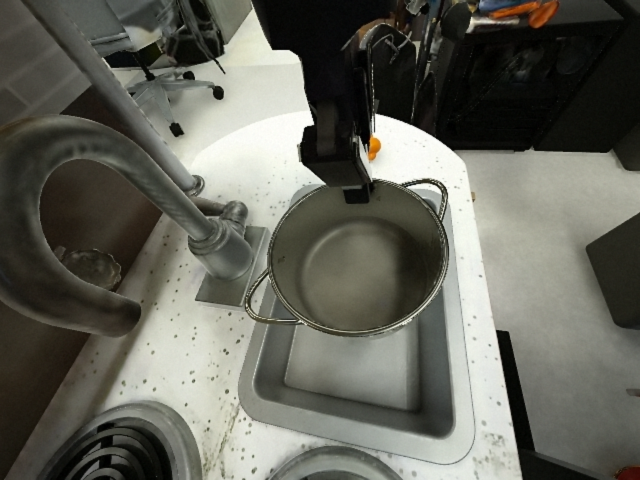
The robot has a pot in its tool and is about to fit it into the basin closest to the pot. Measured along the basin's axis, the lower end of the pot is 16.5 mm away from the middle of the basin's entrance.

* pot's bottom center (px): (359, 275)
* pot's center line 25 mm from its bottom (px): (356, 264)
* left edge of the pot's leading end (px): (306, 275)
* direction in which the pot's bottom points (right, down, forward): [0.23, 0.52, 0.82]
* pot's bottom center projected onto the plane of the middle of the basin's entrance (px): (359, 282)
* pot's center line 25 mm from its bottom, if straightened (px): (359, 264)
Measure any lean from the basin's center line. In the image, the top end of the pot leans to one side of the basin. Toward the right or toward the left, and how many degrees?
Toward the left, 6.6°
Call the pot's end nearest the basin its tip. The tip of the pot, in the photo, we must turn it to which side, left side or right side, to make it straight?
left
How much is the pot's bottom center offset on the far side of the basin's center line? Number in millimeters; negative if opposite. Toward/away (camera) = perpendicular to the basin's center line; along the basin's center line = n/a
-1
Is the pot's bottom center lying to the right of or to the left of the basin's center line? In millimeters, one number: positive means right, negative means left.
1
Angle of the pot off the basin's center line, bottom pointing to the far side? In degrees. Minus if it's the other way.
-0.7
